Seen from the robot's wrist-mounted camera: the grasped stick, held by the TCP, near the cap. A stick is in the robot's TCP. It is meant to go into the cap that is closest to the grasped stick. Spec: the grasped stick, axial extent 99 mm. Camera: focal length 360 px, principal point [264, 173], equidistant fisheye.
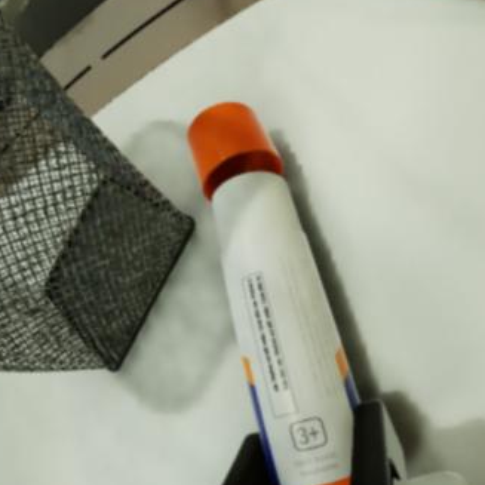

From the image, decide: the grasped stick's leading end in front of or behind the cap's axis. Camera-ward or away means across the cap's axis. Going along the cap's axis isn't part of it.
Behind
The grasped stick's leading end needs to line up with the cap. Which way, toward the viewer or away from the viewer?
Toward
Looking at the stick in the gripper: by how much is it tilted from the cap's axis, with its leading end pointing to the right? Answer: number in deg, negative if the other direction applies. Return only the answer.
7
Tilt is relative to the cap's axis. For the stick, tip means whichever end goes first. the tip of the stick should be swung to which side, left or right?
left
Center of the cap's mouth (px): [243, 180]
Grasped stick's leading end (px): [250, 196]
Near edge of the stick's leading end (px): [240, 174]
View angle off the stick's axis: 56°
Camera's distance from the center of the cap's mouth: 11.6 cm
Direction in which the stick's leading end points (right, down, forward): [-0.23, -0.76, 0.61]
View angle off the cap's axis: 53°
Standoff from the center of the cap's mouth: 0.48 cm
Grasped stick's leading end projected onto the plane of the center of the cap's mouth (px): [245, 185]
